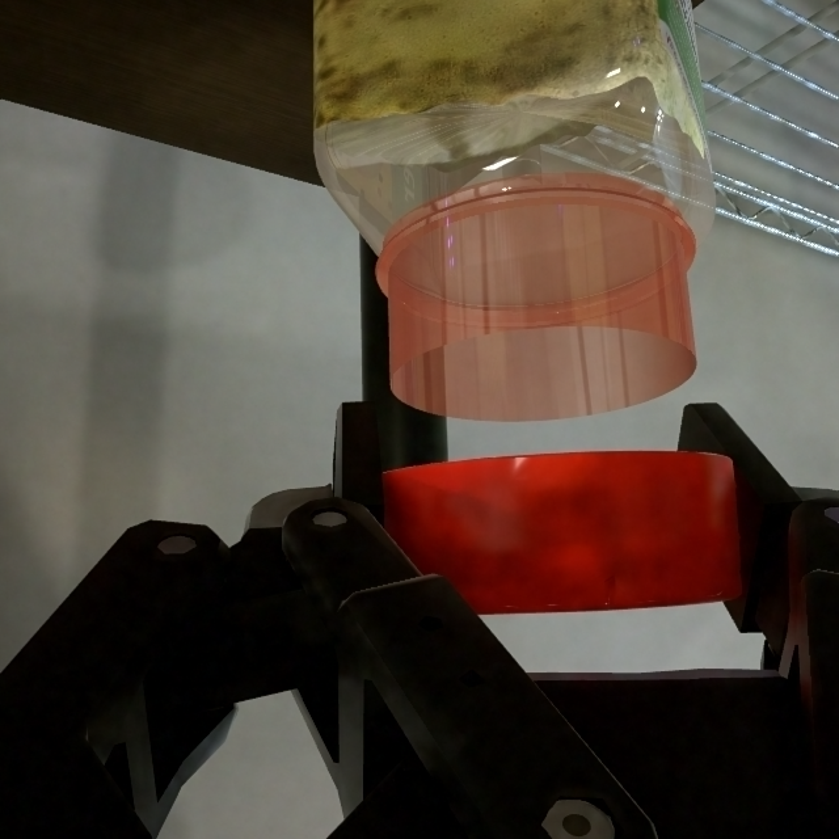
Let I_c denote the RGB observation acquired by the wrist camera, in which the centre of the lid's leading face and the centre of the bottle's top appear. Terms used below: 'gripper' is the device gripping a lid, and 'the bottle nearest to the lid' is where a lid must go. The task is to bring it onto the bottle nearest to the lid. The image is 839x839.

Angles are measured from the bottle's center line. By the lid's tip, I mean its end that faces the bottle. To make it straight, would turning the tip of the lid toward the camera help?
No
